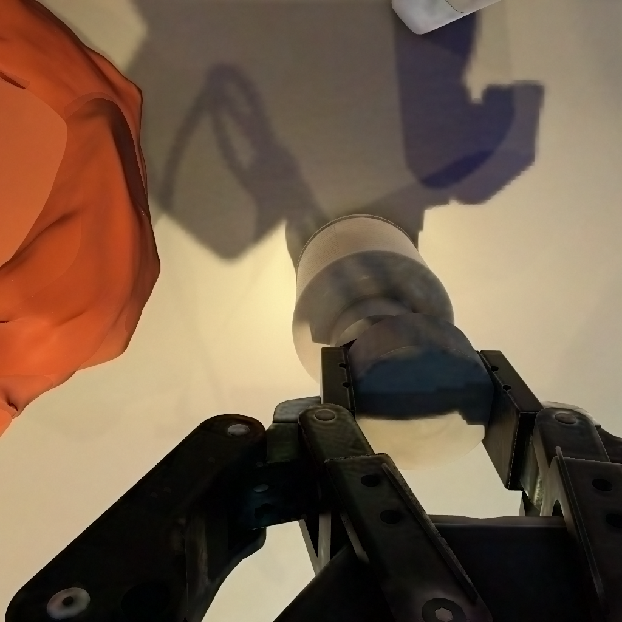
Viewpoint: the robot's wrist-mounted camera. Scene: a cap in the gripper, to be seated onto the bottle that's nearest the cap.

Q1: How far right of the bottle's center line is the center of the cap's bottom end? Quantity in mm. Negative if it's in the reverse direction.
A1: 6.9
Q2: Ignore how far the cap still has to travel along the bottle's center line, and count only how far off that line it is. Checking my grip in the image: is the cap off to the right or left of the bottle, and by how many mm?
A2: Right, 6.9 mm
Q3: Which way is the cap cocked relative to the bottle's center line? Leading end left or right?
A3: Right
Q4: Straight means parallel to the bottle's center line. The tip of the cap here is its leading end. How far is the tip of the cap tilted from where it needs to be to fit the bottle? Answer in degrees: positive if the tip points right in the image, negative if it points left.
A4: +2°
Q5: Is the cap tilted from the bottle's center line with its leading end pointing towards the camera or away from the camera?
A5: Towards
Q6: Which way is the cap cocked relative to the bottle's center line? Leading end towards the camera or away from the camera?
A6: Towards
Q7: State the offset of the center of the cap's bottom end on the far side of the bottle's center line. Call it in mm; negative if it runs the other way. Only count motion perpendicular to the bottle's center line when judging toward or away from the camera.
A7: -0.3
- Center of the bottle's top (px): (381, 361)
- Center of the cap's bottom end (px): (409, 372)
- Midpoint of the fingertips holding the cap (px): (407, 379)
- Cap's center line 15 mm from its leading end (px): (417, 403)
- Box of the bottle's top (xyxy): [331, 314, 432, 405]
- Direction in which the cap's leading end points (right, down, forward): [0.01, -0.44, 0.90]
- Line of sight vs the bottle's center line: 26 deg
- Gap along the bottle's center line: 12.9 mm
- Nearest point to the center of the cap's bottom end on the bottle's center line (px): (386, 380)
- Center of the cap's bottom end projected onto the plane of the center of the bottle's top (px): (402, 354)
